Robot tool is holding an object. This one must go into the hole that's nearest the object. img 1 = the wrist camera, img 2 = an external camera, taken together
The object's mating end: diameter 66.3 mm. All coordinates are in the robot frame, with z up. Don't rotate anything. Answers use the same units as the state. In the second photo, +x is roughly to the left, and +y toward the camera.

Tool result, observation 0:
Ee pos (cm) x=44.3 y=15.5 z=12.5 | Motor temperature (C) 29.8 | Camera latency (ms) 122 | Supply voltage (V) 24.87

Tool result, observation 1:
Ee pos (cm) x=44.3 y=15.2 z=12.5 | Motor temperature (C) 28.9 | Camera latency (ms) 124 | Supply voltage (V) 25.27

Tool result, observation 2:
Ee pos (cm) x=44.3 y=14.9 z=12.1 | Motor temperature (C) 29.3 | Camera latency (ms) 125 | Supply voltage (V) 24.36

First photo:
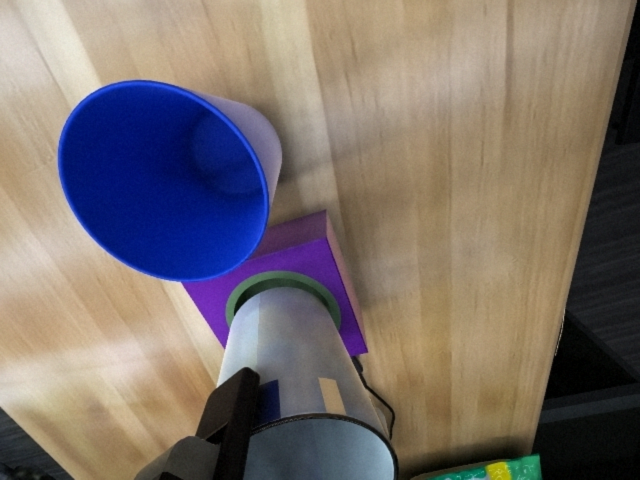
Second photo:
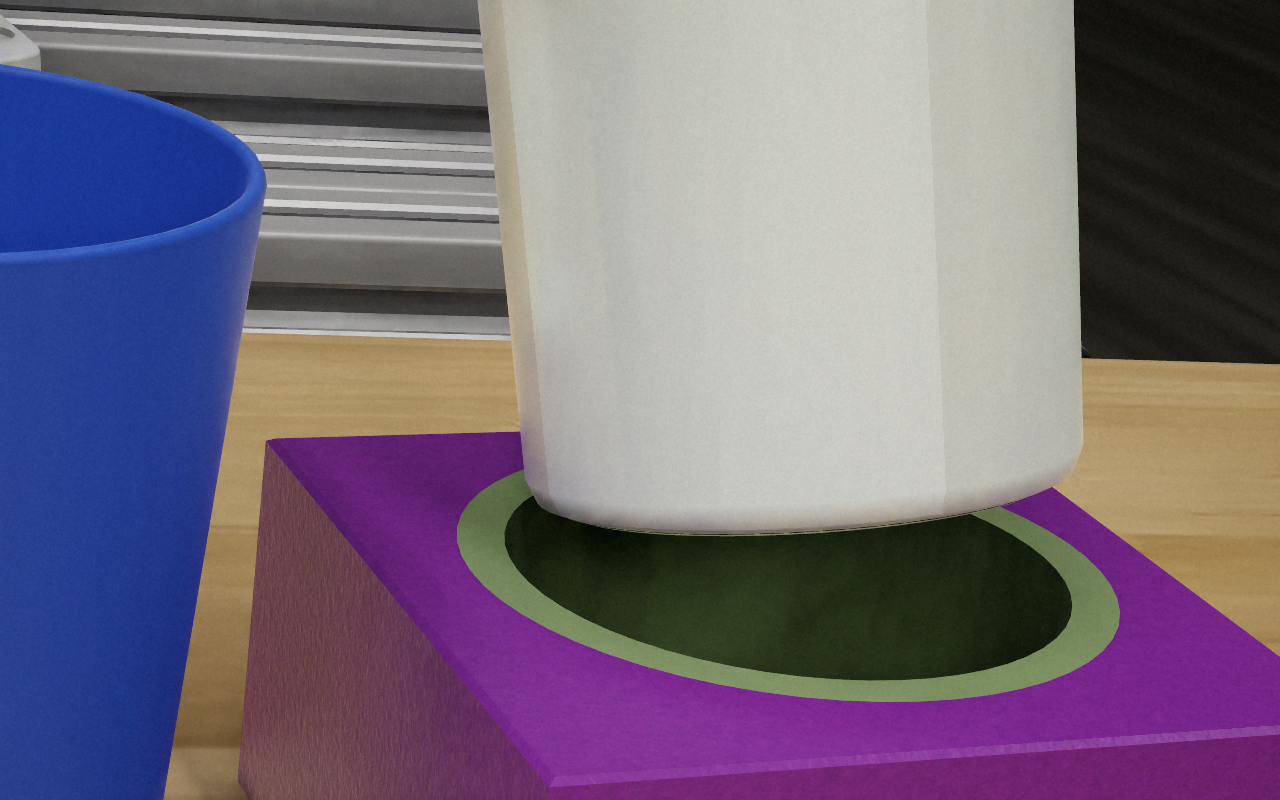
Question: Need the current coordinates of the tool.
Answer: x=44.3 y=14.9 z=12.1
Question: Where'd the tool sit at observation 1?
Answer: x=44.3 y=15.2 z=12.5
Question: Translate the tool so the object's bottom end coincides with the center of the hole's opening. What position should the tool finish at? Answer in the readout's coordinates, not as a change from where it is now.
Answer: x=44.4 y=15.0 z=11.2
